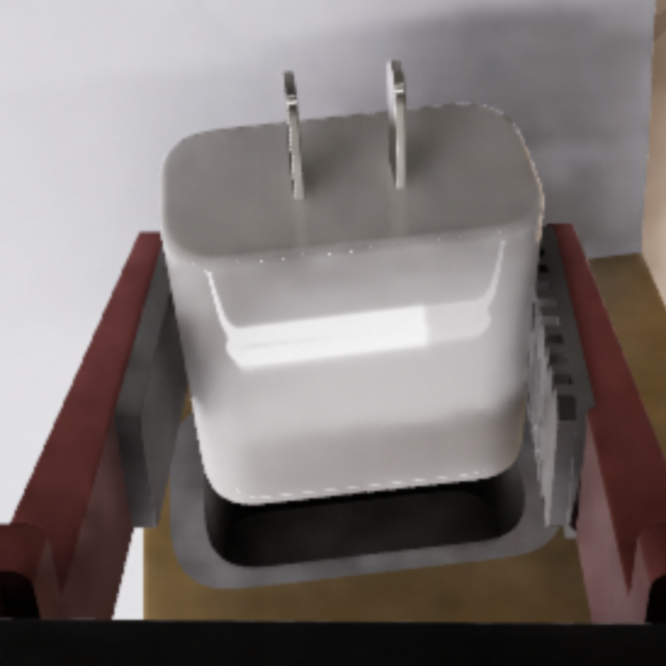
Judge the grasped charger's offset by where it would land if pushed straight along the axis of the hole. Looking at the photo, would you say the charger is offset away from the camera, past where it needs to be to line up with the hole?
No

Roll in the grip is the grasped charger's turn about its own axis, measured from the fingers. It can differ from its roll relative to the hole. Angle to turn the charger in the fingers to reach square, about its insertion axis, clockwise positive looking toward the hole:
+8°
